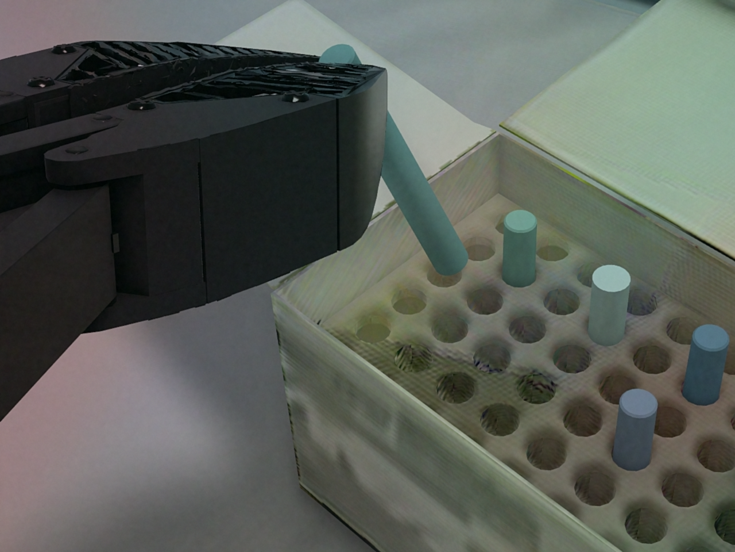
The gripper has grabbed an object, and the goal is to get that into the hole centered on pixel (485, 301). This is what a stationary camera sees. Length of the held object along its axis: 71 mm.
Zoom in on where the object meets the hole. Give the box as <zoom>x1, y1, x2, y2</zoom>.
<zoom>320, 150, 520, 350</zoom>
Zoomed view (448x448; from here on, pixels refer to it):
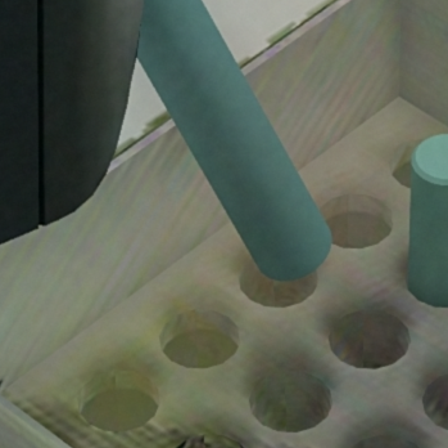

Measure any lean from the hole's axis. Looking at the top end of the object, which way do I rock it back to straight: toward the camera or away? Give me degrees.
Away from the camera, 8°

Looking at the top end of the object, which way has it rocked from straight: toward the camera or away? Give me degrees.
Toward the camera, 8°

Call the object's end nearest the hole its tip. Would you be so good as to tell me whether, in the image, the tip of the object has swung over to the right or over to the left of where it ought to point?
It has swung 18° over to the right.

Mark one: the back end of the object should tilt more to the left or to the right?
right

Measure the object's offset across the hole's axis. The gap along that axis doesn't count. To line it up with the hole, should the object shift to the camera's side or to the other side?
the other side
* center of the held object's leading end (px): (293, 247)
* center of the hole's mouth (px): (369, 339)
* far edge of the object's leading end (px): (291, 215)
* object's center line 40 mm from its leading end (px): (158, 9)
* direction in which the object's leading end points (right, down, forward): [0.37, 0.56, 0.74]
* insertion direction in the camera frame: [0.06, 0.70, 0.71]
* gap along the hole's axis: 15 mm
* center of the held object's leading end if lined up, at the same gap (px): (370, 239)
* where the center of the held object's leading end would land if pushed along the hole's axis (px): (294, 346)
